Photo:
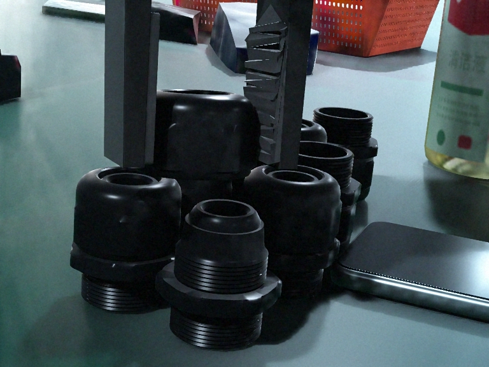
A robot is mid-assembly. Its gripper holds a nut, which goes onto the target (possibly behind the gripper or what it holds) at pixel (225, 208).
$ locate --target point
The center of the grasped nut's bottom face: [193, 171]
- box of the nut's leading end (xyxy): [136, 163, 250, 180]
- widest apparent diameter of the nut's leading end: 114 px
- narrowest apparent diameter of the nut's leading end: 17 px
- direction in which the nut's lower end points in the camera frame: [-0.05, 0.99, 0.16]
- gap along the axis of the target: 0.0131 m
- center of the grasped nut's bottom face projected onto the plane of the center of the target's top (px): [191, 208]

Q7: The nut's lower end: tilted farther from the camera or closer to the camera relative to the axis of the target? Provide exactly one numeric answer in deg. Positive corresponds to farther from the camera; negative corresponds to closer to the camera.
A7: -7

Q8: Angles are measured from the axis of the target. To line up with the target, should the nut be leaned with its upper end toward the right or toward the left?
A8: Its upper end should be leaned toward the right.

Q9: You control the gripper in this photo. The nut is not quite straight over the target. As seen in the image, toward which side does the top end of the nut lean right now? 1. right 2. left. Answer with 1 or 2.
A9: 2

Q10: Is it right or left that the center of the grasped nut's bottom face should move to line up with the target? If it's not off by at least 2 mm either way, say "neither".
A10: right

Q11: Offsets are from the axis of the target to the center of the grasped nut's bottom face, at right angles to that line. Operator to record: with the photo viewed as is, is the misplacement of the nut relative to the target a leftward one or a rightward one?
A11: Leftward

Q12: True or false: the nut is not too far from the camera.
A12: True
